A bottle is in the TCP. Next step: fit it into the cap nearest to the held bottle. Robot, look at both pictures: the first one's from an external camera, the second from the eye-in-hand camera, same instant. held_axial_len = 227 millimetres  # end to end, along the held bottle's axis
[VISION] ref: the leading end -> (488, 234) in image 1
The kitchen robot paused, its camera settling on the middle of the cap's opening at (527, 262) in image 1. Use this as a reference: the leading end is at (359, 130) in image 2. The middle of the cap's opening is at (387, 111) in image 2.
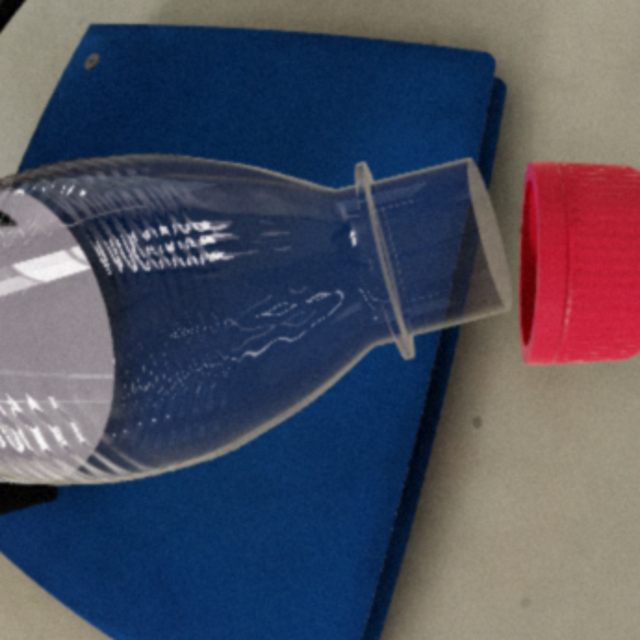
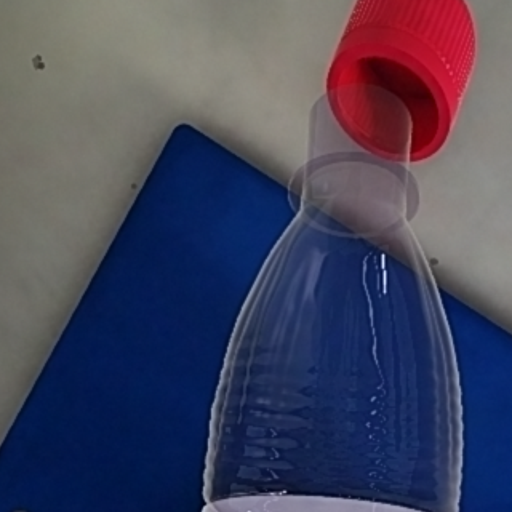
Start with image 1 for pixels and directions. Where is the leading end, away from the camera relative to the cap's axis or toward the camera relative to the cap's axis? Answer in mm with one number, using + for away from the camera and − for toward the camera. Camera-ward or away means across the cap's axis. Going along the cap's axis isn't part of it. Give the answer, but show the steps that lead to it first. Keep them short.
Image 1: leading end at (488, 234), cap at (527, 262)
Image 2: leading end at (359, 130), cap at (387, 111)
Let g be the gap along the axis, d the offset away from image 1's camera, and s the offset downward in image 1
s ≈ -4.4 mm
In image 1 it looks 6.4 mm out along the axis: 1.0 g + 0.1 d = 6.4
In image 2 it looks 5.6 mm out along the axis: 0.8 g + 0.59 d + 0.08 s = 5.6
Solving: g = 6.2 mm, d = 1.6 mm
Answer: 1.6
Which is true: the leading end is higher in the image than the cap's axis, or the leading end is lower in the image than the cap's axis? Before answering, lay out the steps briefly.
Leading end at (488, 234), cap at (527, 262)
Gap along the axis ≈ 6.2 mm
Pushed straight in, it lands at (527, 234)
Its miss has a component of 28.1 px up in the image
Scale that way ≈ 6.32 px/mm
Offset = 28.1 / 6.32 = 4.4 mm
Answer: Higher
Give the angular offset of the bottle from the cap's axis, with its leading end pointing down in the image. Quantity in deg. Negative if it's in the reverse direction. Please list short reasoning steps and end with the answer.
Leading end at (488, 234)
50 mm back along its center line: (199, 301)
If it were straight, that would be at (206, 222)
The difference has a component of 78.3 px down in the image
At about 5.64 px/mm, that's 78.3 / 5.64 = 13.9 mm
Its back end leans asin(13.9 / 50) = 16° that way, so its leading end points up in the image
Answer: -16
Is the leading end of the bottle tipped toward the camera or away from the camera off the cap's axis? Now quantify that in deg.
6 degrees away
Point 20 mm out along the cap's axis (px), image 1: (400, 259)
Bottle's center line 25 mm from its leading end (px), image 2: (350, 235)
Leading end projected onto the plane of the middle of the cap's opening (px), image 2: (368, 104)
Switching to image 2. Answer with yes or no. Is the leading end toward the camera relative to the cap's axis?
No
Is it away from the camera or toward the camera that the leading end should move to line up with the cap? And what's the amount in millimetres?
1.1 mm toward
